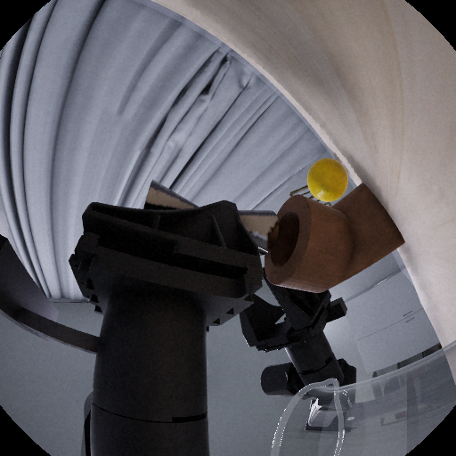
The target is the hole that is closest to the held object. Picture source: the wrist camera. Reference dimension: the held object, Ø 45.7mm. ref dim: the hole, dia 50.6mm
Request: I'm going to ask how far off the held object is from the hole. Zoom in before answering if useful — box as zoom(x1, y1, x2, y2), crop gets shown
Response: zoom(50, 120, 300, 370)
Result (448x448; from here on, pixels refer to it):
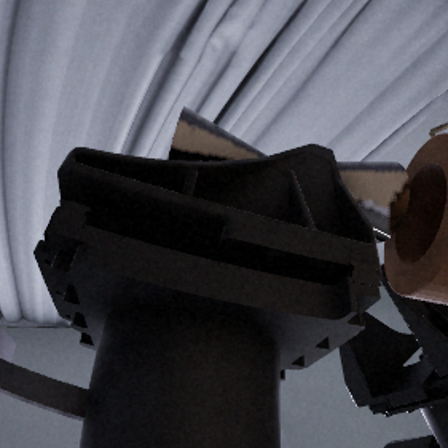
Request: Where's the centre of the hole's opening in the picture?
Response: (418, 212)
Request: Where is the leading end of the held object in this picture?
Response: (384, 201)
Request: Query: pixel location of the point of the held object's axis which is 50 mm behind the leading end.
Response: (301, 179)
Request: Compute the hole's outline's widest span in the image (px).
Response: 105 px
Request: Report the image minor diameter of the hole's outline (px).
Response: 43 px
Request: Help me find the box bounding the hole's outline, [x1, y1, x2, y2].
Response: [395, 162, 446, 264]
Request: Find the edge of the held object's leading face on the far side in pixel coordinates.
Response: (365, 196)
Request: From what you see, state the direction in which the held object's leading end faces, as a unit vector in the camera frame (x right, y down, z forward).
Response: [0.90, 0.23, 0.37]
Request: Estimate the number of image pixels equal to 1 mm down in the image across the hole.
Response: 2.1
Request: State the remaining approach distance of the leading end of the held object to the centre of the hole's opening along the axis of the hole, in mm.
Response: 8.2 mm
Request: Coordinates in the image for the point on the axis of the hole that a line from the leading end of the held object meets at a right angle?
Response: (403, 208)
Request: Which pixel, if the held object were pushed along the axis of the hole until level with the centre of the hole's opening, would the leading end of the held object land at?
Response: (398, 205)
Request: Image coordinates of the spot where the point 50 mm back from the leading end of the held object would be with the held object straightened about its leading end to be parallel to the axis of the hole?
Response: (297, 175)
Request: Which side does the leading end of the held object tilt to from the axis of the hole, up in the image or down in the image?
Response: up
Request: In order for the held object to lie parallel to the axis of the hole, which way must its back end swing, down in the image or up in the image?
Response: up
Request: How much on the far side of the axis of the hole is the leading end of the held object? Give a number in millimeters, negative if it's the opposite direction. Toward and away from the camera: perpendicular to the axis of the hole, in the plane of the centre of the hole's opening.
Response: 29.2
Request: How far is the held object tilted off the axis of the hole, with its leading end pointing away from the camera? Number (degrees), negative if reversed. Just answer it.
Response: 13
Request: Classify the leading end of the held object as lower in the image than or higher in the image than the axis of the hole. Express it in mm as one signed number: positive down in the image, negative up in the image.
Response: -0.4
